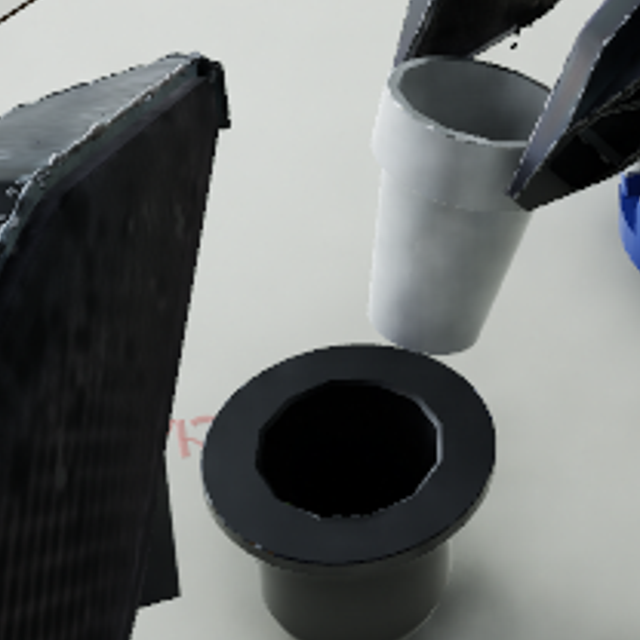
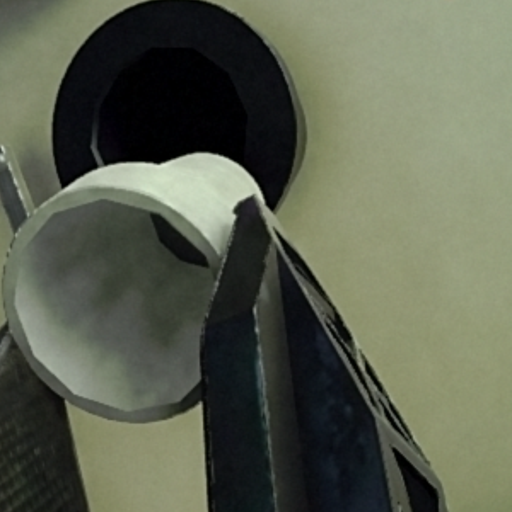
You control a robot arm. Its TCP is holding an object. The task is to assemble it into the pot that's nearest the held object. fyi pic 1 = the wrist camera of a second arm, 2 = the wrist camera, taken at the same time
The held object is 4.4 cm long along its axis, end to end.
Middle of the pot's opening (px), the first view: (349, 444)
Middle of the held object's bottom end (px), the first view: (423, 322)
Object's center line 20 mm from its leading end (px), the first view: (449, 223)
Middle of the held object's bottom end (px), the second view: (206, 211)
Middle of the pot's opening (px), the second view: (166, 131)
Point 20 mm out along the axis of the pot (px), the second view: (113, 128)
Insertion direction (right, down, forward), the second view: [0.50, 0.02, 0.87]
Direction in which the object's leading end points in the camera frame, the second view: [0.36, -0.22, 0.90]
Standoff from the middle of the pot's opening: 13 mm
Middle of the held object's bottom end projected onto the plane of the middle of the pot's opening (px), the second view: (236, 208)
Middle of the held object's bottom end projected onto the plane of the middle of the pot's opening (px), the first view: (425, 379)
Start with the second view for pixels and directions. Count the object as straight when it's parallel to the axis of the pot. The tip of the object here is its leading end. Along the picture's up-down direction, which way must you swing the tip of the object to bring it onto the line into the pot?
Downward
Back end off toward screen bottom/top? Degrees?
Toward screen bottom, 14°
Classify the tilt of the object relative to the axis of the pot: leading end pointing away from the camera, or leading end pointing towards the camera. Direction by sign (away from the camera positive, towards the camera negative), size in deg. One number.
8
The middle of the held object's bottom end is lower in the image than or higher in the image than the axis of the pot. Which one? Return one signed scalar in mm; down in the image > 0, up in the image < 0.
14
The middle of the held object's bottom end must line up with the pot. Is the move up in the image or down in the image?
Up
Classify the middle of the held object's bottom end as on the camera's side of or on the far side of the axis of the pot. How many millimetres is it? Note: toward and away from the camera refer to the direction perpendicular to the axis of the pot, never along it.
14 mm to the camera's side
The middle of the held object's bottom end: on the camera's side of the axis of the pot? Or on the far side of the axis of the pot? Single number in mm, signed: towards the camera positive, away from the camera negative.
14
